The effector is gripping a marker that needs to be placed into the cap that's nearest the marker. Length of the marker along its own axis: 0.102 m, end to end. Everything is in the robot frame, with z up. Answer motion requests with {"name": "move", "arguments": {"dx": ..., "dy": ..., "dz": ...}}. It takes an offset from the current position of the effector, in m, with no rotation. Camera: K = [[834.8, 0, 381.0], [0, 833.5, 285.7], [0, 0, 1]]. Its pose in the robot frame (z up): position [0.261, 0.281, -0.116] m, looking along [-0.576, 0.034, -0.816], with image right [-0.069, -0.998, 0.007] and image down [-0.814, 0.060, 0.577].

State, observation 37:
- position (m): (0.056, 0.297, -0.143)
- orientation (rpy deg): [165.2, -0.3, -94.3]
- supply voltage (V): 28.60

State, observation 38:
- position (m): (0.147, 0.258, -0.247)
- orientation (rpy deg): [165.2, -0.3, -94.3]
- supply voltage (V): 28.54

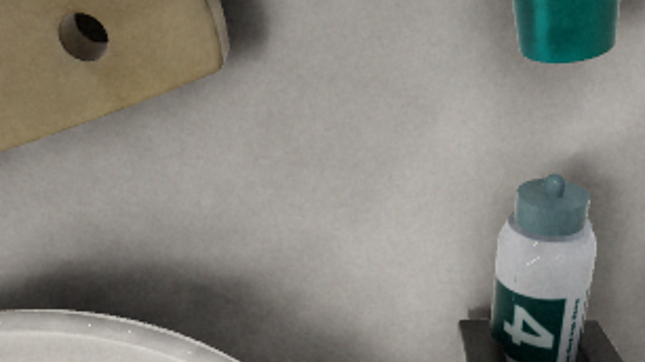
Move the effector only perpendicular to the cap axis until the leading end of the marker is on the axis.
{"name": "move", "arguments": {"dx": 0.000, "dy": -0.002, "dz": 0.001}}
